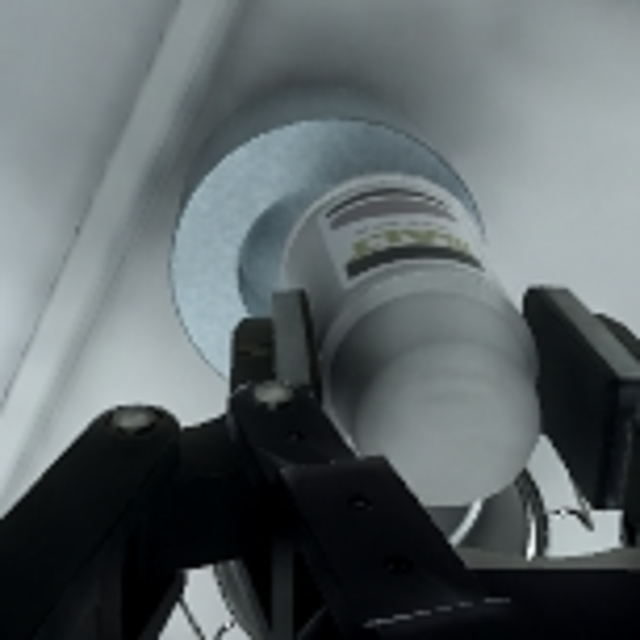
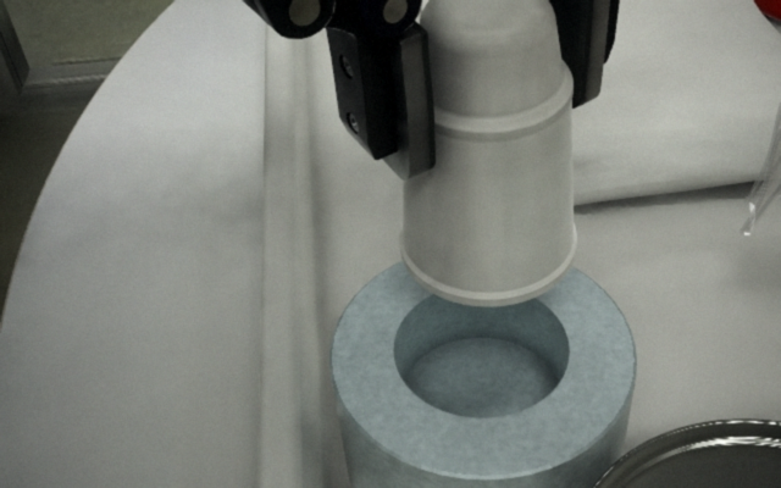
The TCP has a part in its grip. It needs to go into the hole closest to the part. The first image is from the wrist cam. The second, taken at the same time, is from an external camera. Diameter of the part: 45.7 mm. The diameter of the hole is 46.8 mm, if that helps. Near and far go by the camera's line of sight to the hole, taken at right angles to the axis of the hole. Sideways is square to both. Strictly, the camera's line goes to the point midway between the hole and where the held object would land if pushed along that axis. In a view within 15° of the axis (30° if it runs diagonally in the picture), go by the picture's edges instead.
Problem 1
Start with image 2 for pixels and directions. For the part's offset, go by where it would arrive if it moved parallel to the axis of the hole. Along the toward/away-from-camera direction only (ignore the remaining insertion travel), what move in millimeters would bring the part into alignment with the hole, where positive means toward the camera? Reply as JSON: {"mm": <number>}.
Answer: {"mm": 14}

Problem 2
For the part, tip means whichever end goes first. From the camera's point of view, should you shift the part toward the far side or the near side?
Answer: The near side

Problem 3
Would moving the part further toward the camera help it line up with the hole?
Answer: Yes

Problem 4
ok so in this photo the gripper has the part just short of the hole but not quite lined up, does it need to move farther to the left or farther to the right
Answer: farther to the left

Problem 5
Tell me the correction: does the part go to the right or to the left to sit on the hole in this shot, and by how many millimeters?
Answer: To the left, 2 millimeters
